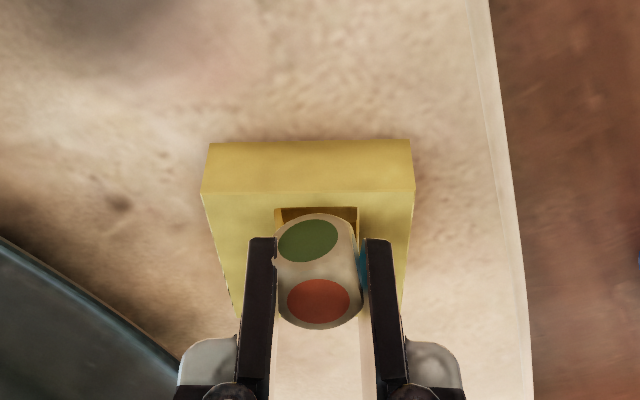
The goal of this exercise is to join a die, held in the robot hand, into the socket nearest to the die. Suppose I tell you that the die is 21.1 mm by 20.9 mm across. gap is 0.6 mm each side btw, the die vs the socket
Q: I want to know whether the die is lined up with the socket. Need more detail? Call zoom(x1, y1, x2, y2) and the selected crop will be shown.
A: zoom(190, 160, 410, 380)
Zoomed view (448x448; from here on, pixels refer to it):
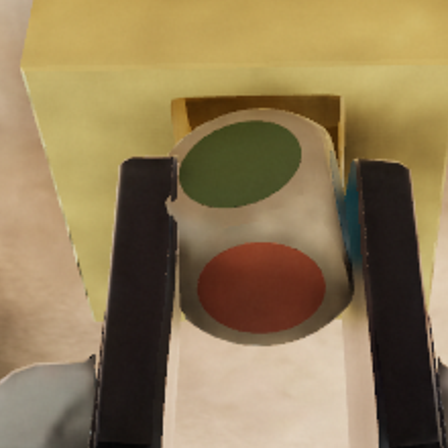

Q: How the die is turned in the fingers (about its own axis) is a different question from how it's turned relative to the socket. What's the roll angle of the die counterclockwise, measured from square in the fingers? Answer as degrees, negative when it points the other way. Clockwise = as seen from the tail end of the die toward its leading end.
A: +15

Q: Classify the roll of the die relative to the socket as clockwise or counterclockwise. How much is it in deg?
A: 11° counterclockwise

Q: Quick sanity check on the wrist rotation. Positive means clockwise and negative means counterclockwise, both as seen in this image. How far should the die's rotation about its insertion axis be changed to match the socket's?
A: 11°

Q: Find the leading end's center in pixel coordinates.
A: (258, 169)

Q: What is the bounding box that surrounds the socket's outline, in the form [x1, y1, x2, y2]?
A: [167, 93, 345, 201]

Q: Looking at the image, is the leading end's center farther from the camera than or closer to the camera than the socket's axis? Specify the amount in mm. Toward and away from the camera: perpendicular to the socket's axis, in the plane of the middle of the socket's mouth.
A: 0.1 mm closer

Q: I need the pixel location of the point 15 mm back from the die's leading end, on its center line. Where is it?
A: (259, 250)

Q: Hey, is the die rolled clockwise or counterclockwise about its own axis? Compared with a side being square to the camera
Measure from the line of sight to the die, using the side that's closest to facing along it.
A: counterclockwise

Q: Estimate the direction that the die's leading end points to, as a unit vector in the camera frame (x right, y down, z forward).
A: [-0.01, -0.59, 0.81]

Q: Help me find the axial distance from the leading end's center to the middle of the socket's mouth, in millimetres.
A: 3.1

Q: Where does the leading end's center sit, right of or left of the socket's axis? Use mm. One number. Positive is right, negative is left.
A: -0.1

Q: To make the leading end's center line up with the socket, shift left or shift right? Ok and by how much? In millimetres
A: 0.1 mm right

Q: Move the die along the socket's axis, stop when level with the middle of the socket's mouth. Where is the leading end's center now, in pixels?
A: (259, 150)

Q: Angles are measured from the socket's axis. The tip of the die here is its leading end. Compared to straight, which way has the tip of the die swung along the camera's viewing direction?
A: Away from the camera

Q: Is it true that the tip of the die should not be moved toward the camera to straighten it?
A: No

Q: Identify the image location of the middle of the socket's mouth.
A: (260, 150)

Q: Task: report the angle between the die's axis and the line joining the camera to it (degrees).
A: 41
